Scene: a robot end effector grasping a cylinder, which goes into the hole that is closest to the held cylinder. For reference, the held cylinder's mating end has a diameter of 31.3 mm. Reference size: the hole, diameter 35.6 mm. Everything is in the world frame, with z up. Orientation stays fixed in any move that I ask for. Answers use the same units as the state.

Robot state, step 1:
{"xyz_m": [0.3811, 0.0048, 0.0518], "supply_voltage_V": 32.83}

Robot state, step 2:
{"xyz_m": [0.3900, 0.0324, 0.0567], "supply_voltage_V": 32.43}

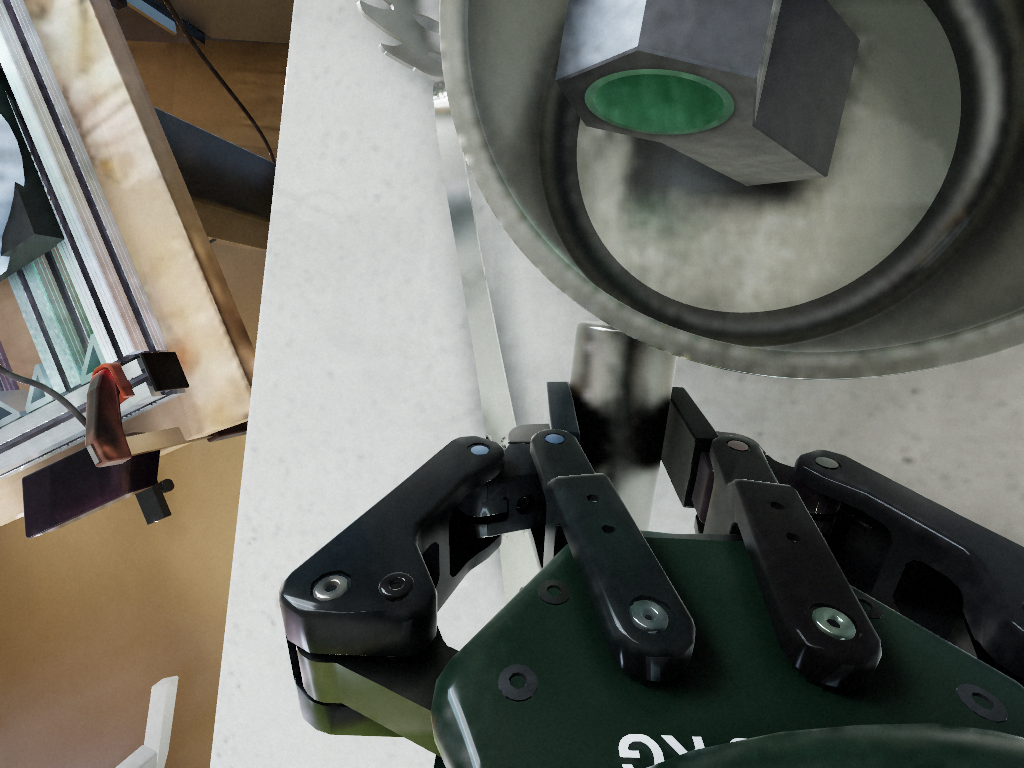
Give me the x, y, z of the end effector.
[0.3900, 0.0324, 0.0567]

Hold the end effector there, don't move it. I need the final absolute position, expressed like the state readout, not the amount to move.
[0.3900, 0.0324, 0.0567]

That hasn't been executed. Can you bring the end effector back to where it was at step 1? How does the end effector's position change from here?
[-0.0089, -0.0276, -0.0049]
